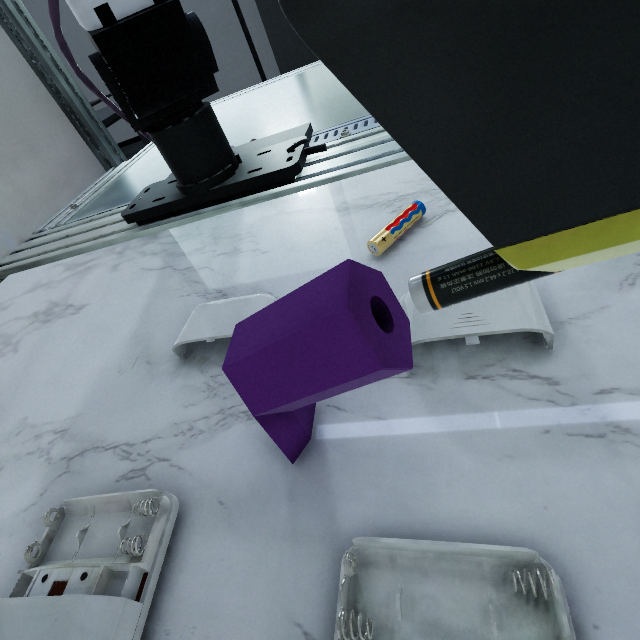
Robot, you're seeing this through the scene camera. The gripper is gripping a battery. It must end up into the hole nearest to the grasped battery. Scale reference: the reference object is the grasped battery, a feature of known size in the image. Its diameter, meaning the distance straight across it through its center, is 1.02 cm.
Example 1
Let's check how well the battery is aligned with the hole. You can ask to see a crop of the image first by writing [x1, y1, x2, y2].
[290, 170, 500, 380]
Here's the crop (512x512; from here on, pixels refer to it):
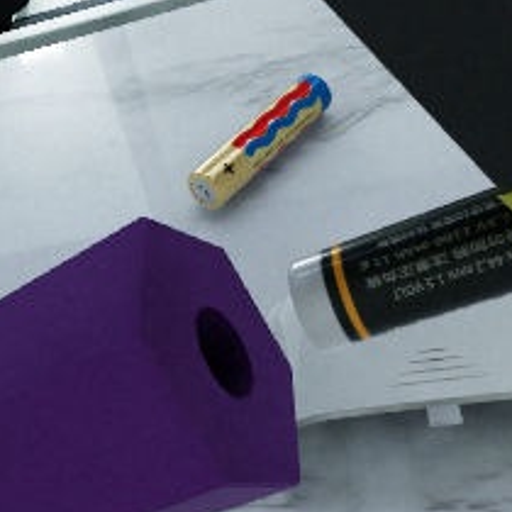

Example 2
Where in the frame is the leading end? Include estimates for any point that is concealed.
(303, 308)

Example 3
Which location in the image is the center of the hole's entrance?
(225, 352)

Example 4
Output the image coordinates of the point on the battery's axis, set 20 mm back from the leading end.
(504, 240)

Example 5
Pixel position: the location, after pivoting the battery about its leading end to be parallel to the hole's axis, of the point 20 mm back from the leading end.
(494, 220)

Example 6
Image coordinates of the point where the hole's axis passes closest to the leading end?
(311, 313)

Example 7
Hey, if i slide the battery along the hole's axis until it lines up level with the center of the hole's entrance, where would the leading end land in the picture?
(216, 348)

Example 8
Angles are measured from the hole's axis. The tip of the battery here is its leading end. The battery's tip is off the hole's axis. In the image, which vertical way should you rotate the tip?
Down

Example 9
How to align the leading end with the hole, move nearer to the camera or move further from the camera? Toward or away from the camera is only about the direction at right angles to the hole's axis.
further

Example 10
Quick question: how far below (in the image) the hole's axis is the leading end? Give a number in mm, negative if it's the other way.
-0.8

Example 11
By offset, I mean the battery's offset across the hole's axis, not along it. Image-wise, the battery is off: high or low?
High

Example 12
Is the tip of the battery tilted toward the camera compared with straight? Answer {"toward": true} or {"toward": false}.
{"toward": true}
